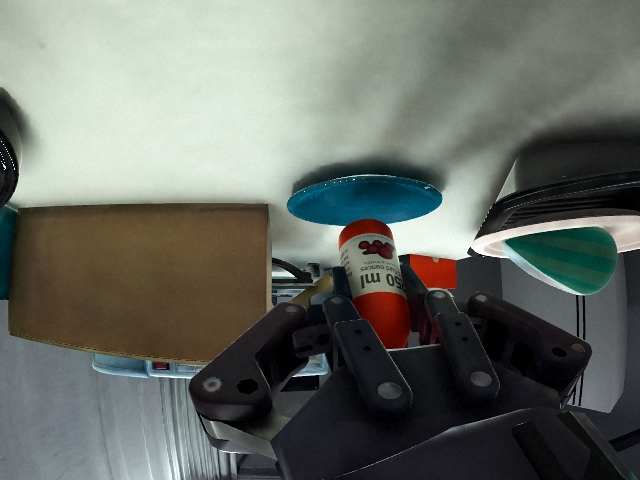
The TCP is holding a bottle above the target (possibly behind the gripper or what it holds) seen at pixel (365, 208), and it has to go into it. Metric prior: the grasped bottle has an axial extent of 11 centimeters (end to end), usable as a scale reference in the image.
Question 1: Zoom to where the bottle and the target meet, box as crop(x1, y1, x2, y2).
crop(240, 90, 520, 370)
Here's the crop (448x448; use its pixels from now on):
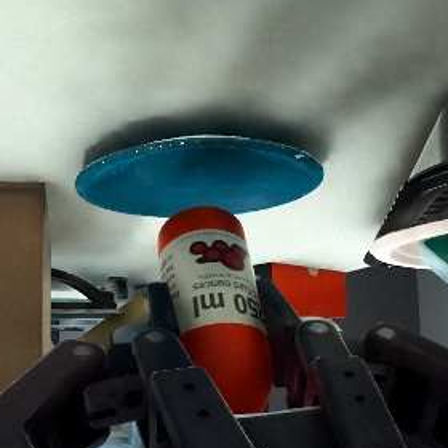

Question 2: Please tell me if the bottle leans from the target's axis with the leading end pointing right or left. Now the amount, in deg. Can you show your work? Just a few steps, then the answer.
Leading end at [200, 233]
50 mm back along its center line: [216, 344]
If it were straight, that would be at [204, 363]
The difference has a component of 11.5 px right
At about 2.85 px/mm, that's 11.5 / 2.85 = 4.0 mm
Its back end leans asin(4.0 / 50) = 5° that way, so its leading end points left
Answer: Left, 5°

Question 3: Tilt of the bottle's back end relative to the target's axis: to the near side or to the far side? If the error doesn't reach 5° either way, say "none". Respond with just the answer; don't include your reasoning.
Near side

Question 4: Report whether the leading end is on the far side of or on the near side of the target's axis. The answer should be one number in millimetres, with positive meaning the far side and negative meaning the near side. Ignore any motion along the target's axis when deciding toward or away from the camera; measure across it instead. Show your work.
Leading end at [200, 233], target at [200, 189]
Gap along the axis ≈ 17.5 mm
Pushed straight in, it lands at [197, 189]
Its miss has a component of 0.2 px to the near side
Scale that way ≈ 0.72 px/mm
Offset = 0.2 / 0.72 = 0.3 mm
Answer: -0.3
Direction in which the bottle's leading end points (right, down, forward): [-0.01, -0.73, 0.69]
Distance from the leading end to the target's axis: 0.9 mm
